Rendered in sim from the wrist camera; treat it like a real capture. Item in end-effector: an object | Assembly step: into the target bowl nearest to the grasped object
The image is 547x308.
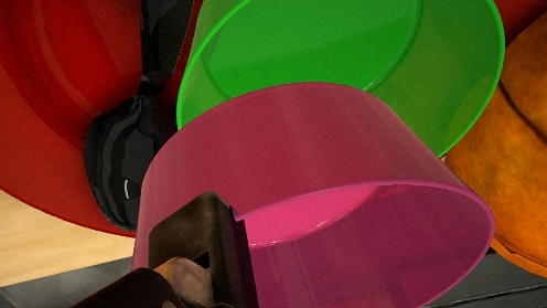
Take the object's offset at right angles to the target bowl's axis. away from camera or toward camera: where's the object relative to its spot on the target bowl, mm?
away from camera, 6 mm
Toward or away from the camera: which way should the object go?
Toward the camera
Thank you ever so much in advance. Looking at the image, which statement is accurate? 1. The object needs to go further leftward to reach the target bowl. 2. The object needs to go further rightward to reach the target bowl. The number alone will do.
2
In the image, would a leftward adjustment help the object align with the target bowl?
No
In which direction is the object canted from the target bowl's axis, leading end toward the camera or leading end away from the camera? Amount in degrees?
5.0 deg toward
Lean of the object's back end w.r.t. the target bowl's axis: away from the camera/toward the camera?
Away
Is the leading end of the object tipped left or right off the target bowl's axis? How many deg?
2.7 deg left
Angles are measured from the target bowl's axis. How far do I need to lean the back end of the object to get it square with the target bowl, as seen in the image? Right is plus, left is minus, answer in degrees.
-2.7°
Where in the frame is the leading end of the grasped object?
(271, 175)
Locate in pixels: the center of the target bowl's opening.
(338, 107)
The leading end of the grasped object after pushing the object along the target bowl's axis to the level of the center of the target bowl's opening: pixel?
(263, 144)
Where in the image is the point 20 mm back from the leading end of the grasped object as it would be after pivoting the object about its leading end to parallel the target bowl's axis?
(282, 218)
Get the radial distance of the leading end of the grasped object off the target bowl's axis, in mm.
31
